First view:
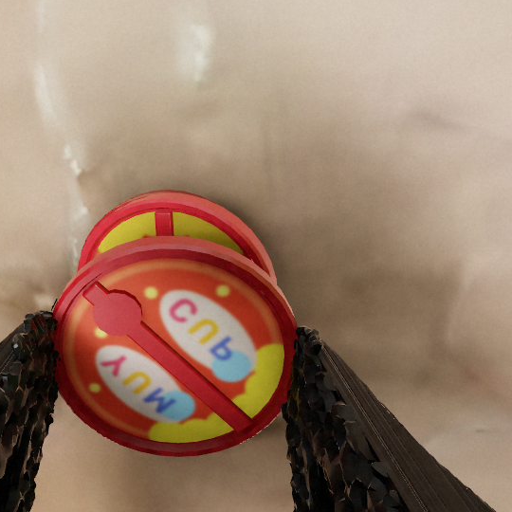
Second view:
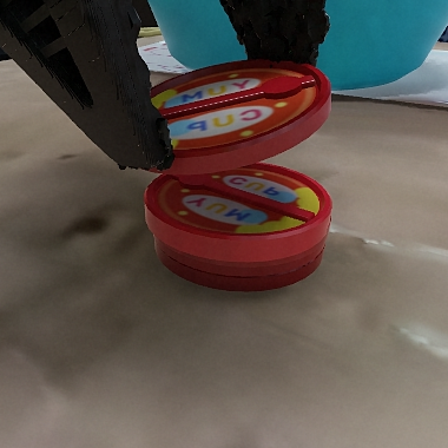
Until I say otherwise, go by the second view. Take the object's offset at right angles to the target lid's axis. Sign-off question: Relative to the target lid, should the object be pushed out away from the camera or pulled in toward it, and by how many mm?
Out away from the camera, 4 mm

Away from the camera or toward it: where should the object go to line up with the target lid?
Away from it

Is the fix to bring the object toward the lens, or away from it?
Away from the lens, 4 mm.

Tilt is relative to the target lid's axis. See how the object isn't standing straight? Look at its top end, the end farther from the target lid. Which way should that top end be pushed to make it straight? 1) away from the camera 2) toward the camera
1

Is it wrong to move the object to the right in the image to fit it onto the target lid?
No

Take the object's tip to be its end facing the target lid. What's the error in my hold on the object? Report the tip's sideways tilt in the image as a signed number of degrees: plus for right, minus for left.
12.6°

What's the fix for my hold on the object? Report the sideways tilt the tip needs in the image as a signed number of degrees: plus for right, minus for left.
-12.6°

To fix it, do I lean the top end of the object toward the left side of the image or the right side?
Right side
